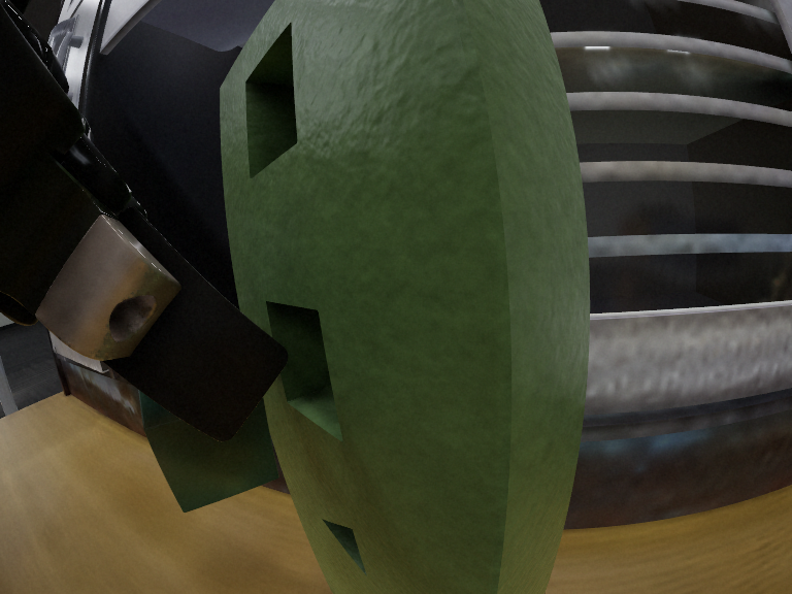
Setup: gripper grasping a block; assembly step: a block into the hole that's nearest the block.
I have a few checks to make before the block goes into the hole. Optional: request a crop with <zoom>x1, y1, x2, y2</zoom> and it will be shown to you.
<zoom>120, 274, 440, 594</zoom>
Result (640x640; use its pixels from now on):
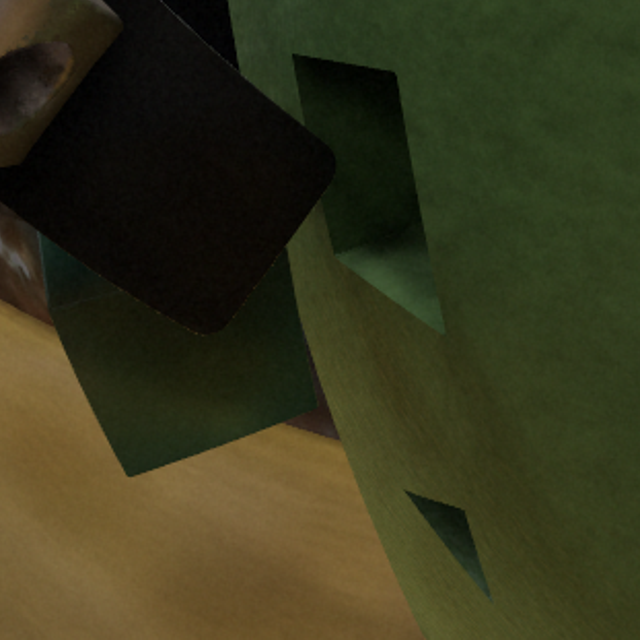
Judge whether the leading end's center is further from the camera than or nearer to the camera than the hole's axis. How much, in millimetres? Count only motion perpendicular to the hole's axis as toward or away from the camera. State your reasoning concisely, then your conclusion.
Leading end at (263, 273), hole at (357, 183)
Gap along the axis ≈ 11.0 mm
Pushed straight in, it lands at (340, 245)
Its miss has a component of 37.7 px further from the camera
Scale that way ≈ 2.72 px/mm
Offset = 37.7 / 2.72 = 13.9 mm
Final answer: further, 13.9 mm
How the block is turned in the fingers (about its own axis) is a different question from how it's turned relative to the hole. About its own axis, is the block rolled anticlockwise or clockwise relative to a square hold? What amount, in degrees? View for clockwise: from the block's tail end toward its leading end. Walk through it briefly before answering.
Across its leading end, its midline runs from (247, 185) to (279, 347)
Square in the fingers, that would run from (241, 178) to (285, 356)
So it's rolled about 10° clockwise
Final answer: clockwise, 10°
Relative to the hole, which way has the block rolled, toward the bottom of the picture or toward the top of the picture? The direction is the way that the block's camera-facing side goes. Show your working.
Across its leading end, its midline runs from (247, 185) to (279, 347)
Matched to the hole, that would run from (240, 177) to (287, 358)
So it's rolled about 13° toward the bottom of the picture
Final answer: down
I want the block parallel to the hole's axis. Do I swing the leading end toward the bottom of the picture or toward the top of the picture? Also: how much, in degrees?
up, 1°
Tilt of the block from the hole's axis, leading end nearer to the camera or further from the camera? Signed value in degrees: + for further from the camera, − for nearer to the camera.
0
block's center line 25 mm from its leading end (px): (72, 331)
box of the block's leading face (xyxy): [217, 141, 320, 408]
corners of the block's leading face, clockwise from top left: (217, 141), (287, 241), (320, 408), (247, 295)
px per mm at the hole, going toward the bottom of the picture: 9.1
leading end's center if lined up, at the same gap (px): (267, 213)
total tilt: 1°
